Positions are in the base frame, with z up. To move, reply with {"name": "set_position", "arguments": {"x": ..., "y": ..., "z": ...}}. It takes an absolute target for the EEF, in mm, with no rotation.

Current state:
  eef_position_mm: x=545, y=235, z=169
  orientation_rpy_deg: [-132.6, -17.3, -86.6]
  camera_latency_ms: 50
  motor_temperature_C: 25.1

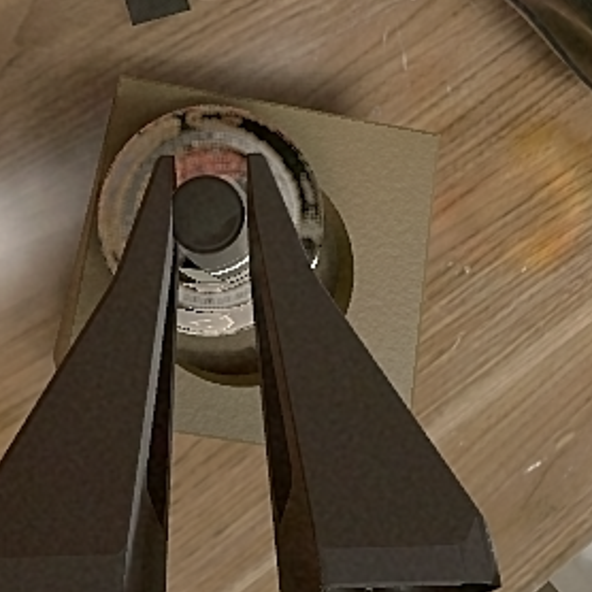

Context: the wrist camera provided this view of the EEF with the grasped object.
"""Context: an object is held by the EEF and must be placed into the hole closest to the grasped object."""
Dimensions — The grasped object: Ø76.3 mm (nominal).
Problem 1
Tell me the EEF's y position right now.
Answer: 235
